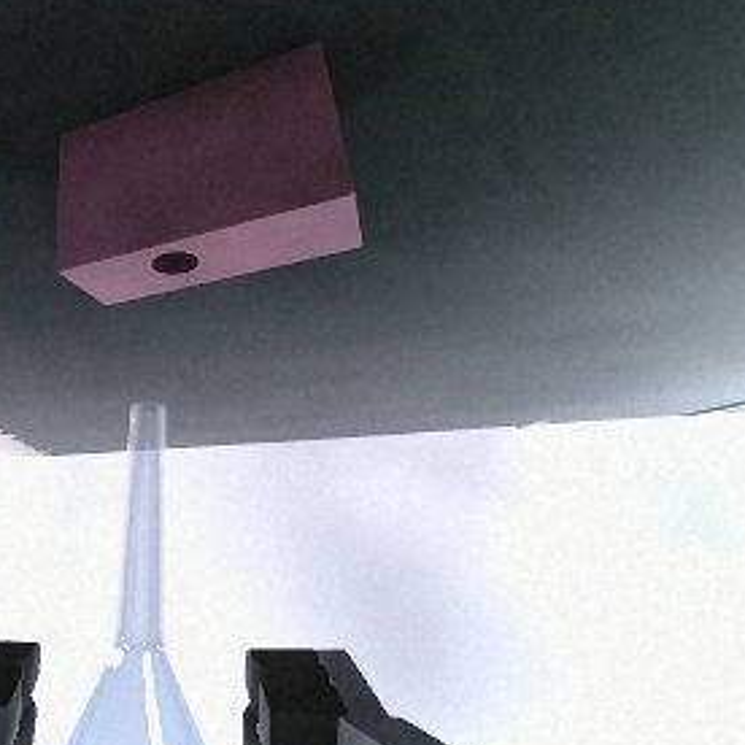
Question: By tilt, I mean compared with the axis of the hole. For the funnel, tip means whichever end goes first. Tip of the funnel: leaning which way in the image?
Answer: Right
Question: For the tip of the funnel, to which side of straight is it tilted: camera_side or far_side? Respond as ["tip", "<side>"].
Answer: ["tip", "far_side"]
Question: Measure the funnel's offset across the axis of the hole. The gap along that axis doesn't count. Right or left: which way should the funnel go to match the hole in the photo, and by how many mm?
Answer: Right, 6.7 mm
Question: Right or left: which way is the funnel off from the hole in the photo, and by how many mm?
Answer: Left, 6.7 mm
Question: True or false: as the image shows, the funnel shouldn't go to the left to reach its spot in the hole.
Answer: True
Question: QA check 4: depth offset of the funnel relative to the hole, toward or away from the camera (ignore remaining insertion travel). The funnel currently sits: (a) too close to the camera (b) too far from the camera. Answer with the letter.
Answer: a
